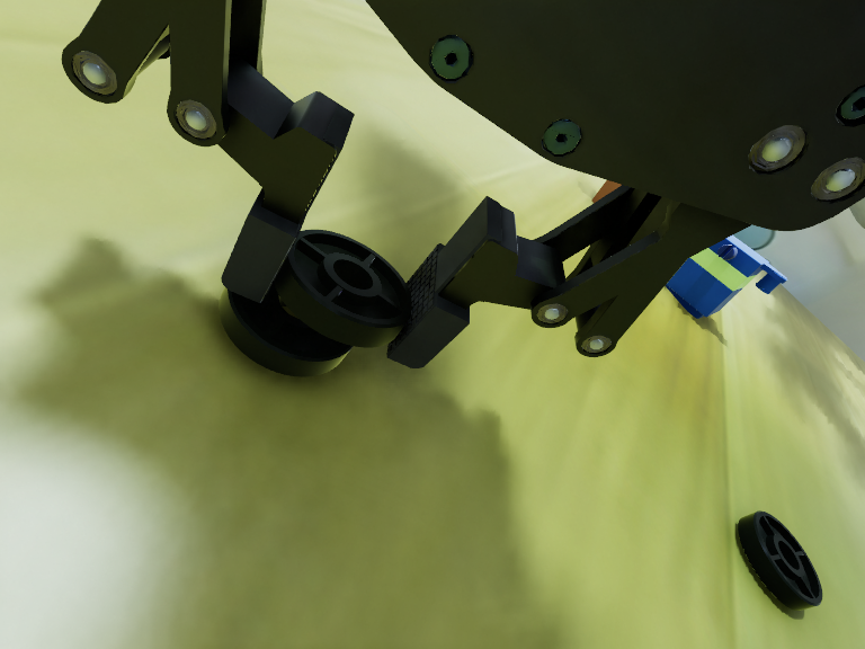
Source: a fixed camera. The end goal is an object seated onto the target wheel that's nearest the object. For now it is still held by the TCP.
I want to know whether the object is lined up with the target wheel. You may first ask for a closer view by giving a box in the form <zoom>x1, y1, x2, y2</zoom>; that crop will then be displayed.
<zoom>140, 130, 500, 490</zoom>
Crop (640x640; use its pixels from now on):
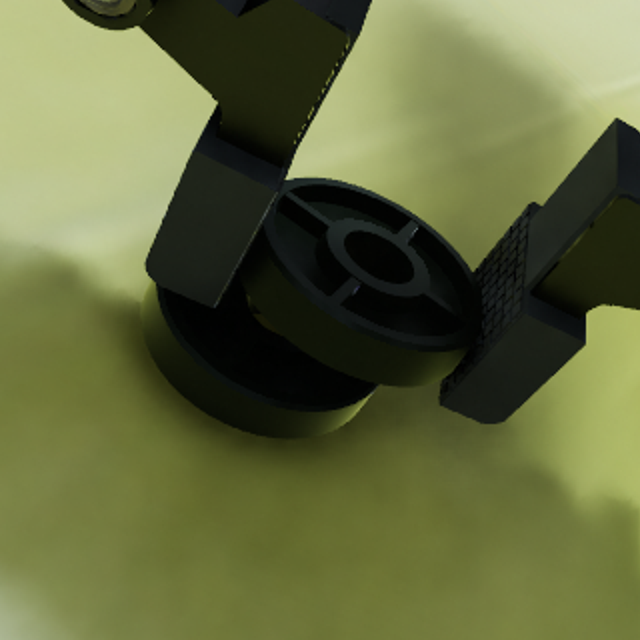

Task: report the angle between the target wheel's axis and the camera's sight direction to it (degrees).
47.6 degrees

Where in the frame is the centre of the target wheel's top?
(283, 307)

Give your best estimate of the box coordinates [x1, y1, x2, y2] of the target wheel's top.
[159, 217, 392, 410]

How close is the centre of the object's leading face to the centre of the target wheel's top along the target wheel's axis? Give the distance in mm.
5.3 mm

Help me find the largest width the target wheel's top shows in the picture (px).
254 px

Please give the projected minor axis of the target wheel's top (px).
167 px

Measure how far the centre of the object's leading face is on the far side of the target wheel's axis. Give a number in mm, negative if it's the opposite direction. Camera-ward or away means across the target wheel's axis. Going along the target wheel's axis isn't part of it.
+1.7

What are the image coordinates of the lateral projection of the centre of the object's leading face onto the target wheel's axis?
(303, 276)

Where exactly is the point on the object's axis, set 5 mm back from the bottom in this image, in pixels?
(374, 264)

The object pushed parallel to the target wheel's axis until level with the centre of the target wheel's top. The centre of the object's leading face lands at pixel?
(333, 327)

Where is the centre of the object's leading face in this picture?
(354, 298)

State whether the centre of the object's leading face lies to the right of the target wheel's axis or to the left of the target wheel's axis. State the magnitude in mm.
right, 5.7 mm

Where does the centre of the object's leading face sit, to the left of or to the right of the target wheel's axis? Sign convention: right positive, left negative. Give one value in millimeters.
+5.7

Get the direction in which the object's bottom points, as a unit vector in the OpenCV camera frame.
[-0.54, 0.69, 0.49]

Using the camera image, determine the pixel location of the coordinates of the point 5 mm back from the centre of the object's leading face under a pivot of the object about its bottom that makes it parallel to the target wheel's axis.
(375, 268)

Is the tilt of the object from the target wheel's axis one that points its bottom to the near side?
yes

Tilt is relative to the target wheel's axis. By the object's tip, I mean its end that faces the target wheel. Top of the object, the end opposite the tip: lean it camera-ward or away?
Camera-ward
